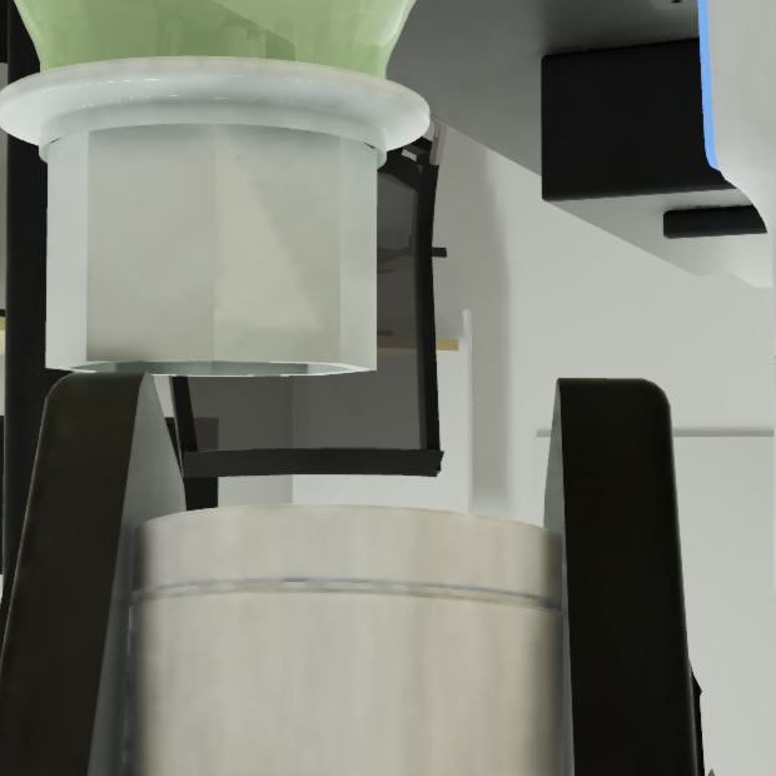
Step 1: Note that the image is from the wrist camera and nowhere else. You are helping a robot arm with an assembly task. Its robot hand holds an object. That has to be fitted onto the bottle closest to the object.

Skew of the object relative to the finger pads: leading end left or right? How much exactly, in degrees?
0 degrees
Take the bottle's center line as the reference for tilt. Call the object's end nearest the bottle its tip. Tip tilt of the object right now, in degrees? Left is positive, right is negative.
-2°
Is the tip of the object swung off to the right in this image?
Yes.
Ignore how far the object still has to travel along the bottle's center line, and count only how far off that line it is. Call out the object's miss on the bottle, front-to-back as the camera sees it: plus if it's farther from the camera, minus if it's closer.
-10.8 mm
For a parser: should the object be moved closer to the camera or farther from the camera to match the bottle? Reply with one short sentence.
It should be moved farther from the camera.
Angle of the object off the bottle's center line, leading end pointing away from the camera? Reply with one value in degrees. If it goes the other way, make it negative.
13
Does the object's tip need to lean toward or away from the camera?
It needs to lean toward the camera.
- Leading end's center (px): (352, 540)
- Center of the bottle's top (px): (211, 369)
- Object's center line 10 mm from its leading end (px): (349, 690)
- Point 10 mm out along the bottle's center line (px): (211, 503)
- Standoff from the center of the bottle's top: 12.1 mm
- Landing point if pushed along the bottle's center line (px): (352, 362)
